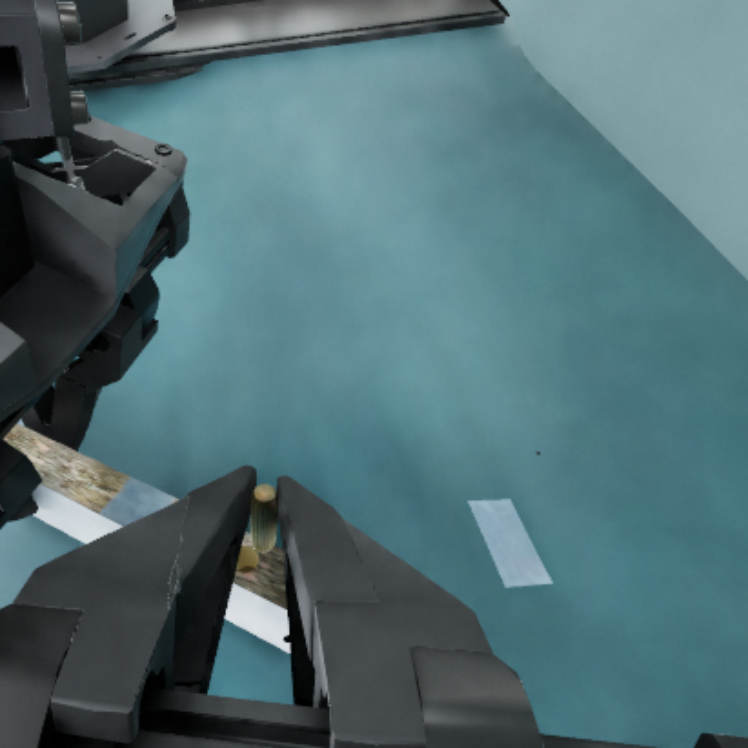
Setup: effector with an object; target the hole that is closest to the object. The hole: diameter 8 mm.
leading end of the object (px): (262, 543)
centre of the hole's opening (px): (245, 559)
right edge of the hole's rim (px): (258, 557)
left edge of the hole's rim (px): (231, 561)
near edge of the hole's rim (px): (246, 572)
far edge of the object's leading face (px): (261, 533)
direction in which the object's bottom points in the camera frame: [0.01, 0.78, 0.62]
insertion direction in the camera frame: [0.08, 0.64, 0.76]
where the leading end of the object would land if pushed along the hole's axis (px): (263, 548)
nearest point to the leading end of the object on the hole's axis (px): (244, 554)
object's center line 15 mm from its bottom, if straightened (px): (260, 523)

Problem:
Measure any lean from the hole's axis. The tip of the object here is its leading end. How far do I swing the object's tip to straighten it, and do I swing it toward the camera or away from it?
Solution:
10.8°, away from the camera

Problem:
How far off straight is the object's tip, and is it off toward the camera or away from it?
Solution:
10.8°, toward the camera

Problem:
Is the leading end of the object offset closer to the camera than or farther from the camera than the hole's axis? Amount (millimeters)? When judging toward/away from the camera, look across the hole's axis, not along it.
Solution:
3 mm farther

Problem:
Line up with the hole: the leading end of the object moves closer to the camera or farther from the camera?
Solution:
closer

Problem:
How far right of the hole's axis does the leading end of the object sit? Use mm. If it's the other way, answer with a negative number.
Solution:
6

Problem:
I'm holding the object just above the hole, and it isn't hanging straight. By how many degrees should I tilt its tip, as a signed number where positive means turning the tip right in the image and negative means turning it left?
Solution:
5.1°

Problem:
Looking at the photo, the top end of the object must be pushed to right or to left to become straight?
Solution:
left
